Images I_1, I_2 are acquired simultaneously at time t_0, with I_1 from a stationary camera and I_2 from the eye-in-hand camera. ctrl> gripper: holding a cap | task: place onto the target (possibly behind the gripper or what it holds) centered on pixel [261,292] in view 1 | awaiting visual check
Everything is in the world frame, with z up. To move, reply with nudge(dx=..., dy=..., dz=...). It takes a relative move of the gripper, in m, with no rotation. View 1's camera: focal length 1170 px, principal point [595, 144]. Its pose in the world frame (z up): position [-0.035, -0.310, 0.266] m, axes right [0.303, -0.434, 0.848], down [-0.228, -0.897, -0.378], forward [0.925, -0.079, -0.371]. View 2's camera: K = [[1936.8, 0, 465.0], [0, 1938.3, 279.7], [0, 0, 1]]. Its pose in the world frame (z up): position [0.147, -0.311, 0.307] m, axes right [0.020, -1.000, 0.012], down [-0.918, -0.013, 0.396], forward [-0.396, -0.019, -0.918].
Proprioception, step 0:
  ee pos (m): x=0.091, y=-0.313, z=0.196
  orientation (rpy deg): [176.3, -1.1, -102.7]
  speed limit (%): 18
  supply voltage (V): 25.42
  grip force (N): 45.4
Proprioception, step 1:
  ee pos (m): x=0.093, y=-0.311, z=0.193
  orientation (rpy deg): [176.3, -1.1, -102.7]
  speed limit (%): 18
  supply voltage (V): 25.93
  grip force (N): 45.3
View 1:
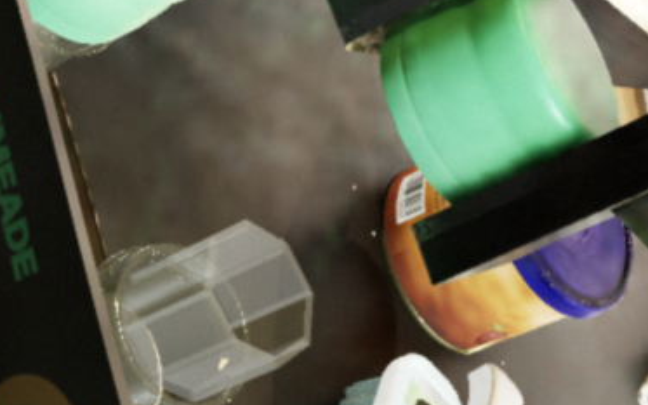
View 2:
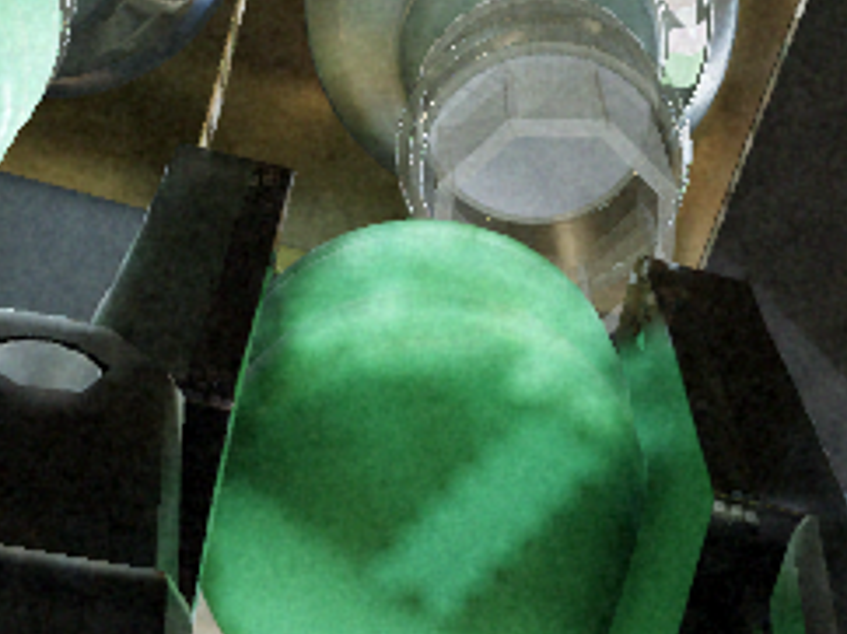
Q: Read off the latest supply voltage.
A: 25.93 V
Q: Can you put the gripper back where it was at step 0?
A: nudge(dx=-0.002, dy=-0.002, dz=0.003)
